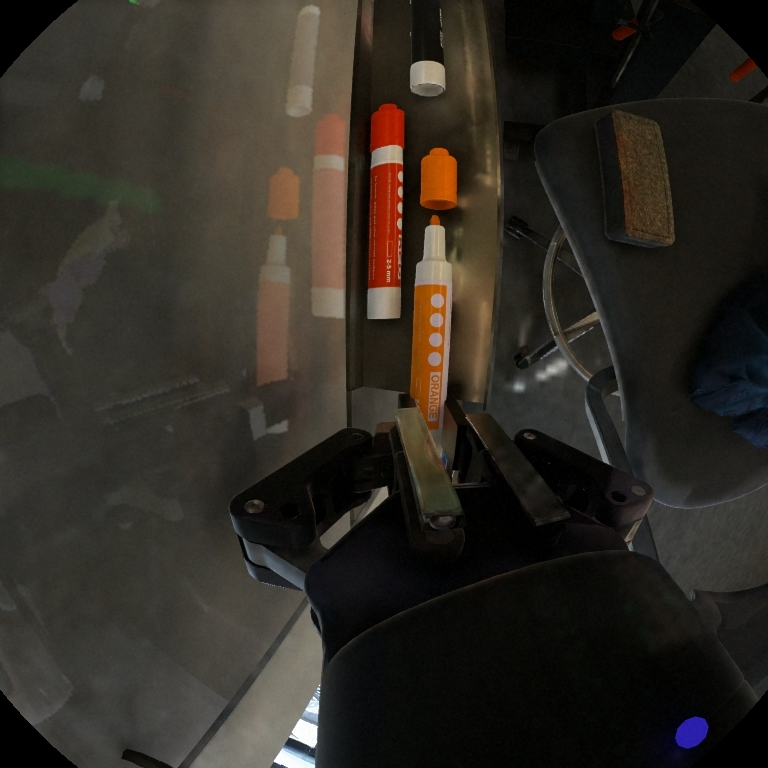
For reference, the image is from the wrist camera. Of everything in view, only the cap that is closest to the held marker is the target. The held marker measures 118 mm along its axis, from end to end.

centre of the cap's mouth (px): (438, 204)
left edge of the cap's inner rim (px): (424, 204)
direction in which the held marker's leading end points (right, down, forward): [0.03, -0.99, -0.12]
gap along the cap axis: 7.3 mm
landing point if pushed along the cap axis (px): (435, 202)
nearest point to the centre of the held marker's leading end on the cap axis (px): (438, 218)
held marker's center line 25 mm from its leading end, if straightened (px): (434, 265)
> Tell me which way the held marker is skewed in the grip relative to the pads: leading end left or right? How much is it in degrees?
0 degrees
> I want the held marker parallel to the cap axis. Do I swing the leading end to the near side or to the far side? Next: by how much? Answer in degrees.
6 degrees to the near side
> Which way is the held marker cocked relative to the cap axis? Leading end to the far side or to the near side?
far side
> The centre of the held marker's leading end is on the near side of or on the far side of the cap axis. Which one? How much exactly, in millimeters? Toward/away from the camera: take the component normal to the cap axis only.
4.3 mm to the near side
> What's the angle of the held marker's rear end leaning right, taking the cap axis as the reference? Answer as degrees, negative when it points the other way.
1
